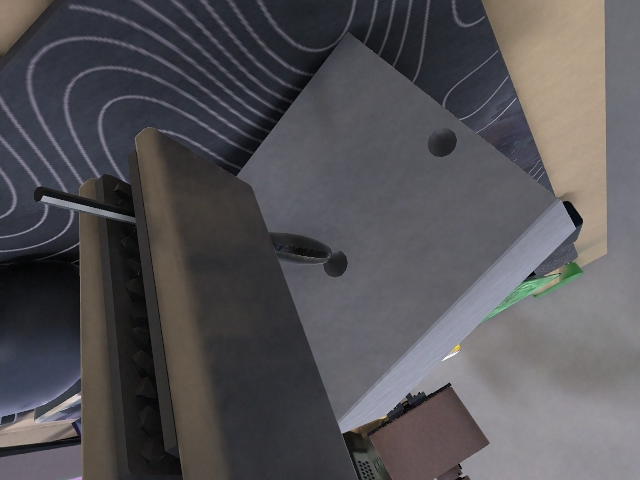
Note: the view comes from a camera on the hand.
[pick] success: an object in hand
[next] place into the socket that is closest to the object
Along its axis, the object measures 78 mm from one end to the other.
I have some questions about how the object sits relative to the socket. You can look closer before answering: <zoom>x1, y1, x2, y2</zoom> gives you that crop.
<zoom>220, 170, 390, 340</zoom>
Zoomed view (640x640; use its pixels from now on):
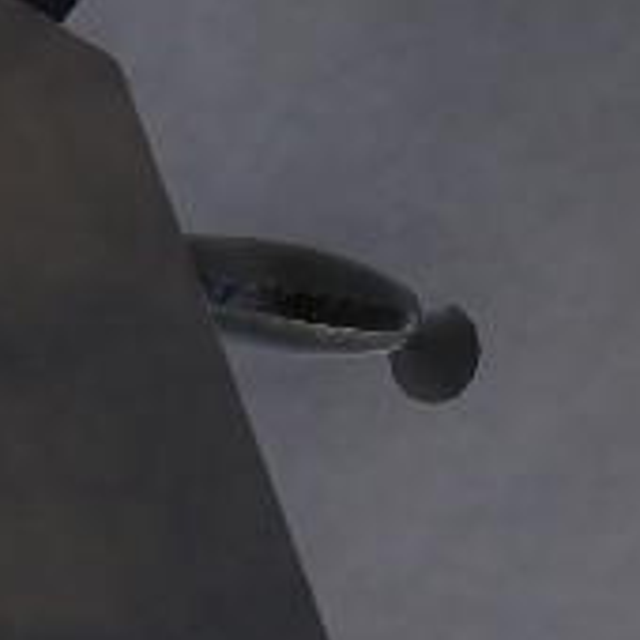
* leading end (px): [390, 316]
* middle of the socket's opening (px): [433, 352]
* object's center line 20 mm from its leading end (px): [229, 285]
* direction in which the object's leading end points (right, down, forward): [0.49, 0.11, 0.86]
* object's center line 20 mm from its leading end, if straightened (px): [228, 281]
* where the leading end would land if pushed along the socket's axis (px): [473, 333]
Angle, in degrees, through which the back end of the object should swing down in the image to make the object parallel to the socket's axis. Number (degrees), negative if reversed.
-1
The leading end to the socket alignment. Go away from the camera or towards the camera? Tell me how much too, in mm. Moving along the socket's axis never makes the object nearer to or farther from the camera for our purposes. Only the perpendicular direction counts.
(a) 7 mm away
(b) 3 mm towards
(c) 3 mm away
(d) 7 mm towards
c
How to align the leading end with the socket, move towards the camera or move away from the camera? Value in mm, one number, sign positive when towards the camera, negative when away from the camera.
-3
